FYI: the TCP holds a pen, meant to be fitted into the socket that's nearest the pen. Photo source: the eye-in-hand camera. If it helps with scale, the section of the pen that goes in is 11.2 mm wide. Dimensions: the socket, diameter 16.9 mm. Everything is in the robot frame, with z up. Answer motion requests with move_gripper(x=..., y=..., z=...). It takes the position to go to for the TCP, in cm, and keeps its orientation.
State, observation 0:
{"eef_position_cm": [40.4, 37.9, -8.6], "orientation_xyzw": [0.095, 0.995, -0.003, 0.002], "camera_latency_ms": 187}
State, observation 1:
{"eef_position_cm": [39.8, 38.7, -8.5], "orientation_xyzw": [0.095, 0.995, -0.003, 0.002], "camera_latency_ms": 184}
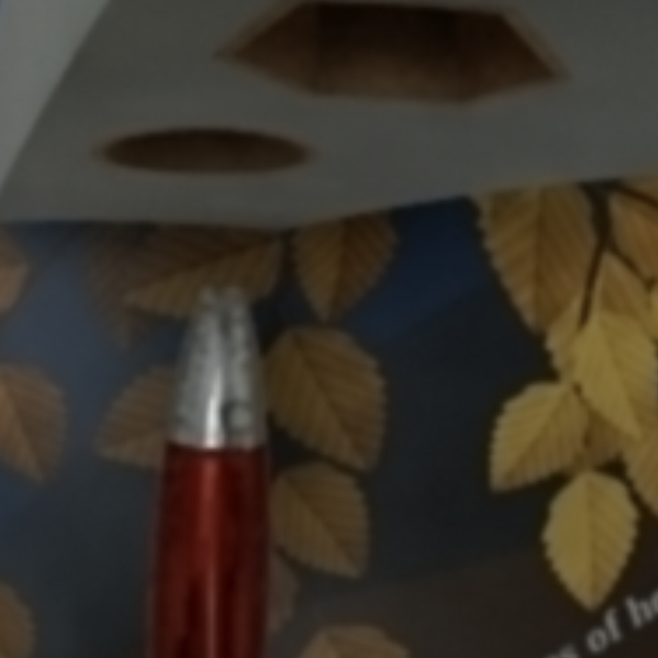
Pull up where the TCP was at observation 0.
[40.4, 37.9, -8.6]
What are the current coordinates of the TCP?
[39.8, 38.7, -8.5]
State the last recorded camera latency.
184 ms
